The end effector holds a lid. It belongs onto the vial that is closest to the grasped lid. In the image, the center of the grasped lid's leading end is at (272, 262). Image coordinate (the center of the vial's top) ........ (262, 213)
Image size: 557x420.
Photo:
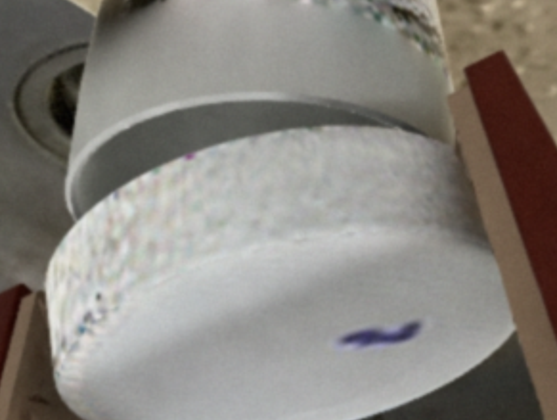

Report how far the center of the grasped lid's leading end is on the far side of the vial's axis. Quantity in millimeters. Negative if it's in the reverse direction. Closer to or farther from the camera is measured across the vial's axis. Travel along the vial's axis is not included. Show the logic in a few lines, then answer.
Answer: Leading end at (272, 262), vial at (262, 213)
Gap along the axis ≈ 5.4 mm
Pushed straight on, it lands at (272, 212)
Its miss has a component of 1.1 px nearer to the camera
Scale that way ≈ 5.01 px/mm
Offset = 1.1 / 5.01 = 0.2 mm
=> -0.2
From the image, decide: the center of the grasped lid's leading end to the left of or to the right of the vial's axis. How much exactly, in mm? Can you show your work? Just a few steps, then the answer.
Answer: Leading end at (272, 262), vial at (262, 213)
Gap along the axis ≈ 5.4 mm
Pushed straight on, it lands at (272, 212)
Its miss has a component of 11.0 px to the right
Scale that way ≈ 10.23 px/mm
Offset = 11.0 / 10.23 = 1.1 mm
=> Right, 1.1 mm
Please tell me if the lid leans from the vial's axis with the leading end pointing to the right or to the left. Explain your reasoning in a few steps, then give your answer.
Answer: Leading end at (272, 262)
10 mm back along its center line: (295, 360)
If it were straight, that would be at (271, 364)
The difference has a component of 24.1 px to the right
At about 11.3 px/mm, that's 24.1 / 11.3 = 2.1 mm
Its back end leans asin(2.1 / 10) = 12° that way, so its leading end points to the left
=> Left
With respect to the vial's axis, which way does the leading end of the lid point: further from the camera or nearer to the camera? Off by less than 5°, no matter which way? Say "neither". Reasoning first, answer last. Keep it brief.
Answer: If it were straight, the lid would be seen about 64° from end-on
It's seen about 62° from end-on
Its back end leans 64 - 62 = 2° nearer to the camera, so its leading end points further from the camera
=> neither
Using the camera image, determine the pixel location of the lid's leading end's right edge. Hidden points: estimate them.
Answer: (491, 225)
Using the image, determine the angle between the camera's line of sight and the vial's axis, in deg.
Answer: 61°
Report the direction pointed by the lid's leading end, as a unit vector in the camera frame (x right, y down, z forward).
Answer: [-0.15, -0.80, 0.58]
